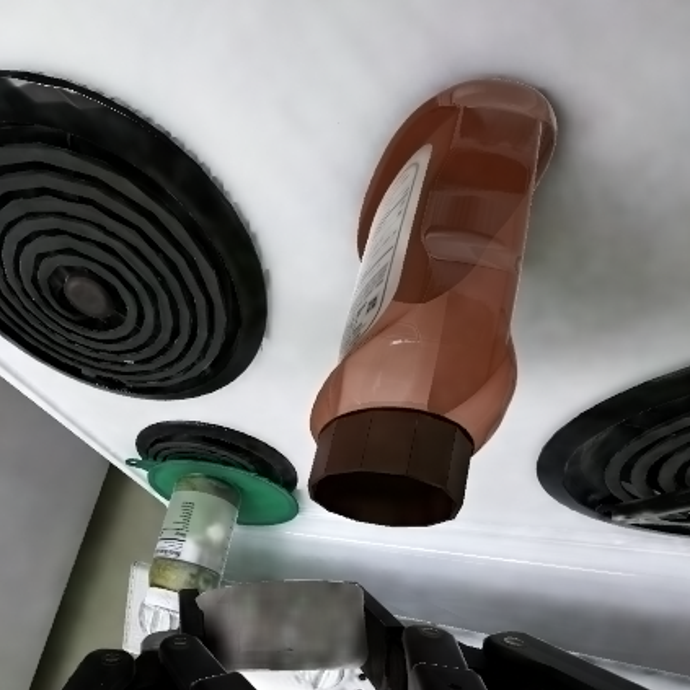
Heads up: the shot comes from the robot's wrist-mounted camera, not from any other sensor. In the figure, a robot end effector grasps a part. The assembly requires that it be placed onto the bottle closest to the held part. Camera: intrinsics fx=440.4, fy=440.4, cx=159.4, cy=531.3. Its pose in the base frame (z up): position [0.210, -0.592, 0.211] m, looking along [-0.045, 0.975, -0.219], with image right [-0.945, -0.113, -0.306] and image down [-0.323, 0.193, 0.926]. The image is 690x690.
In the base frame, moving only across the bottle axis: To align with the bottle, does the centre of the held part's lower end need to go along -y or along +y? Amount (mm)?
-y, 9.0 mm
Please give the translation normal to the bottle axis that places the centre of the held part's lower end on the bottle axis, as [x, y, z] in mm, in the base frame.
[-23.4, -9.0, 0.0]
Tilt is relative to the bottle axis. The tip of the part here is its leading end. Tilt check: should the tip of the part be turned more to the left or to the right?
right
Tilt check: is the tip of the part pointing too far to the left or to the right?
left
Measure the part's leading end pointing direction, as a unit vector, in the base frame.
[0.31, 0.12, -0.94]
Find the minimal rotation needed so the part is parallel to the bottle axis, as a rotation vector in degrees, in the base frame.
[-7, 18, 0]
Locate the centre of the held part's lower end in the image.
[275, 595]
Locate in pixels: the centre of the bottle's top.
[378, 501]
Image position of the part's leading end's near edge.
[271, 580]
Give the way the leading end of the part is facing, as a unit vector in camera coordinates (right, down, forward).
[-0.02, -0.95, 0.31]
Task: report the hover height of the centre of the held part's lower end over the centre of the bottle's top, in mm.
40.8 mm
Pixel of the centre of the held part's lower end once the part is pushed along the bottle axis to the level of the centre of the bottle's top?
[303, 486]
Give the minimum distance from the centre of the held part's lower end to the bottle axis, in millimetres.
25.0 mm
